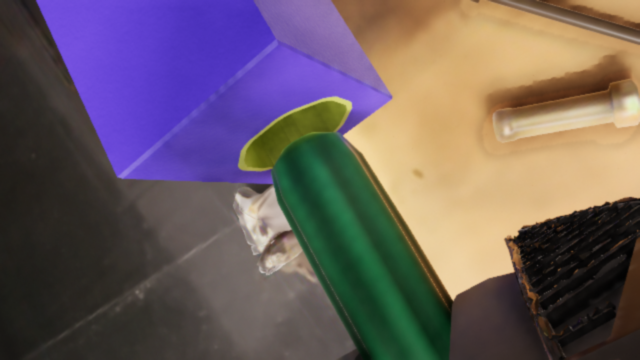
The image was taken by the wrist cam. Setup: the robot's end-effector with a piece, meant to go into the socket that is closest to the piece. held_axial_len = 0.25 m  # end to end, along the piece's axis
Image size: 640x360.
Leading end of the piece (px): (299, 143)
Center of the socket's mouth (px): (295, 136)
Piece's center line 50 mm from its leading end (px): (408, 331)
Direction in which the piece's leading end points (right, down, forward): [-0.49, -0.86, 0.16]
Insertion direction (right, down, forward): [-0.48, -0.84, 0.26]
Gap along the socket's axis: 0.13 cm
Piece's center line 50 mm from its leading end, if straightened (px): (409, 334)
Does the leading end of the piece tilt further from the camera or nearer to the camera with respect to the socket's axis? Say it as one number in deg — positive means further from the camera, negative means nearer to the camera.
-6.1
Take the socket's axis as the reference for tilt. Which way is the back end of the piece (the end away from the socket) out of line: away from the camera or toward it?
Away from the camera
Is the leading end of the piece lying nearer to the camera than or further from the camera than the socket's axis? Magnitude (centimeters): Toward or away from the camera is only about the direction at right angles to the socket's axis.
Further, 0.18 cm
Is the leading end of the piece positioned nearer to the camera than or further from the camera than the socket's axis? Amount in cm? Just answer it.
Further, 0.18 cm
